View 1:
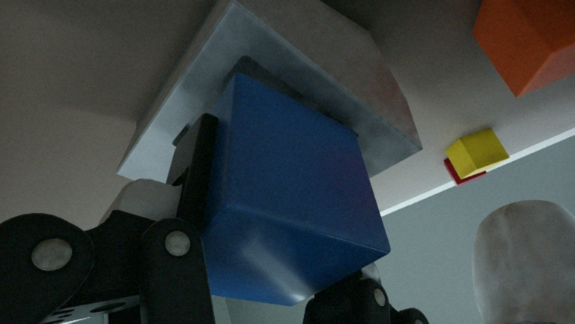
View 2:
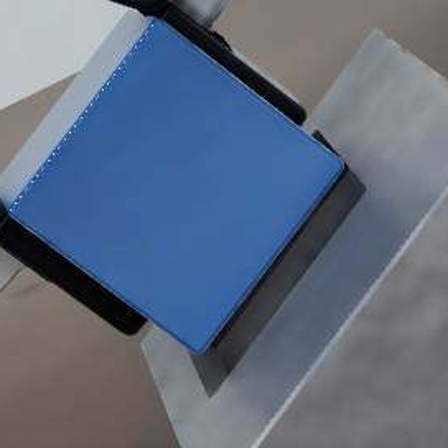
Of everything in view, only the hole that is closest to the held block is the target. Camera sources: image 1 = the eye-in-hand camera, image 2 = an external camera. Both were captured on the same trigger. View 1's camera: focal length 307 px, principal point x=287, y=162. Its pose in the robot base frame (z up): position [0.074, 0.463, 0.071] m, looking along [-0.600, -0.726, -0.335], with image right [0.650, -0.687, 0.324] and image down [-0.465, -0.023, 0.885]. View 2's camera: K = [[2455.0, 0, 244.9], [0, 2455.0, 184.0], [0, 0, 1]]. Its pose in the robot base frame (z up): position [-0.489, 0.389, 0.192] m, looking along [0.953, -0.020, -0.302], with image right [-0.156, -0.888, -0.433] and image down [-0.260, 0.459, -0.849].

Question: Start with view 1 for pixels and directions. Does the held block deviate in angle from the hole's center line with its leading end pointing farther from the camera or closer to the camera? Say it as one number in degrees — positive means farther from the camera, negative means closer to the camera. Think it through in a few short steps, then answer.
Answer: Leading end at x=265, y=146
30 mm back along its center line: x=267, y=213
If it were straight, that would be at x=258, y=215
The difference has a component of 2.7 px closer to the camera
At about 1.54 px/mm, that's 2.7 / 1.54 = 1.8 mm
Its rear end leans asin(1.8 / 30) = 3° that way, so its leading end points farther from the camera
Final answer: +3
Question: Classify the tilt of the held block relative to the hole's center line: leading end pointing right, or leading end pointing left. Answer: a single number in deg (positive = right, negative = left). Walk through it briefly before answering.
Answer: Leading end at x=265, y=146
30 mm back along its center line: x=267, y=213
If it were straight, that would be at x=258, y=215
The difference has a component of 7.9 px right
At about 3.11 px/mm, that's 7.9 / 3.11 = 2.5 mm
Its rear end leans asin(2.5 / 30) = 5° that way, so its leading end points left
Final answer: -5
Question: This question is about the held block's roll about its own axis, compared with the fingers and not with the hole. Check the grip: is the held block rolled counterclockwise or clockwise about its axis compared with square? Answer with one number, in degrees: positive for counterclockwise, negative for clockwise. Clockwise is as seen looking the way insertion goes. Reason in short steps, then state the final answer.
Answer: Across its leading end, its midline runs from x=204, y=122 to x=315, y=166
Square in the fingers, that would run from x=207, y=117 to x=311, y=170
So it's rolled about 6° counterclockwise
Final answer: +6
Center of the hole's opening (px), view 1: x=263, y=140
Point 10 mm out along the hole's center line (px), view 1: x=261, y=159
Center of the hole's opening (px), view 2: x=265, y=258
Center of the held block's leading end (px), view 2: x=254, y=245
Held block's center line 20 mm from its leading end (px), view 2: x=180, y=189
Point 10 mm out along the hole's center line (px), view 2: x=227, y=232
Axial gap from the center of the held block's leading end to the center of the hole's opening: 3.4 mm
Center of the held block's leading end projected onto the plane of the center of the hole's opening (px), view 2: x=267, y=254
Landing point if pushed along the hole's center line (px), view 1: x=265, y=140
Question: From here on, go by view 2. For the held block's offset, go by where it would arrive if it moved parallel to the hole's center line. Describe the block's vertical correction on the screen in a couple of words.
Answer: Move it down
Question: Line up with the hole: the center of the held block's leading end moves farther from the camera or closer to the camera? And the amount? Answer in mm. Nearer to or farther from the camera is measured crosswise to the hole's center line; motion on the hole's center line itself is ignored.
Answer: 0.5 mm closer
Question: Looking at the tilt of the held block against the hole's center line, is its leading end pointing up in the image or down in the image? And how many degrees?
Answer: 3° down
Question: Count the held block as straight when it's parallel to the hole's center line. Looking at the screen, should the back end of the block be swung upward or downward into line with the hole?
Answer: downward
